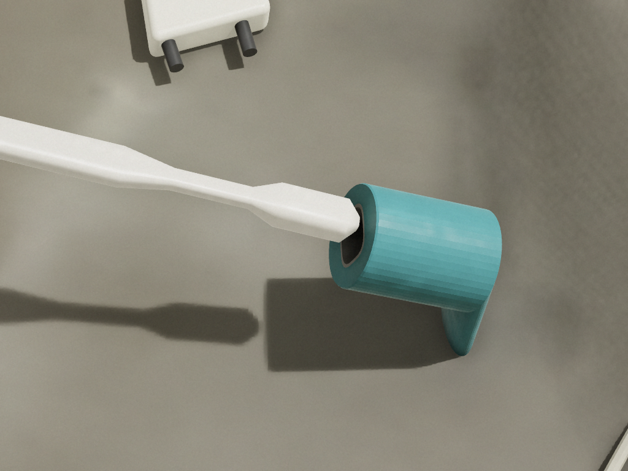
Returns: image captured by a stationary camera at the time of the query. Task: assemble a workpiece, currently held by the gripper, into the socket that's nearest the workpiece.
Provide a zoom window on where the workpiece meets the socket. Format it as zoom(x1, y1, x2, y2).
zoom(210, 130, 400, 320)
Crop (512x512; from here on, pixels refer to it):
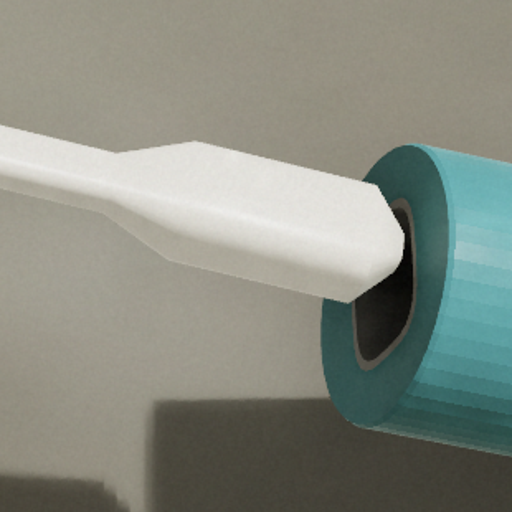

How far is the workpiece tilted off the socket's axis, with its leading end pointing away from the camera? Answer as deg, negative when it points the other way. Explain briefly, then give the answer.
If it were straight, the workpiece would be seen about 65° from end-on
It's seen about 75° from end-on
Its back end leans 75 - 65 = 10° away from the camera, so its leading end points towards the camera
Answer: -10

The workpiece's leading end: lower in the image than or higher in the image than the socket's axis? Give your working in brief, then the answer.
Leading end at (397, 252), socket at (383, 284)
Gap along the axis ≈ 2.0 mm
Pushed straight in, it lands at (413, 256)
Its miss has a component of 33.7 px up in the image
Scale that way ≈ 9.41 px/mm
Offset = 33.7 / 9.41 = 3.6 mm
Answer: higher

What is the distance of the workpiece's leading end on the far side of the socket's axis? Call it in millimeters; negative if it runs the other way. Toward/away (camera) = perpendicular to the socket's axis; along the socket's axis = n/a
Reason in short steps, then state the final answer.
Leading end at (397, 252), socket at (383, 284)
Gap along the axis ≈ 2.0 mm
Pushed straight in, it lands at (413, 256)
Its miss has a component of 23.9 px towards the camera
Scale that way ≈ 3.91 px/mm
Offset = 23.9 / 3.91 = 6.1 mm
Answer: -6.1

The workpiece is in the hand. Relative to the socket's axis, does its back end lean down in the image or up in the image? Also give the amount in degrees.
2 degrees up

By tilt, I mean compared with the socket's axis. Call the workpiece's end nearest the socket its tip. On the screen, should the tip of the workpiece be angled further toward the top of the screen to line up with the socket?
Yes
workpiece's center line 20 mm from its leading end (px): (218, 209)
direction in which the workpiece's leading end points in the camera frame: [0.94, 0.23, 0.24]
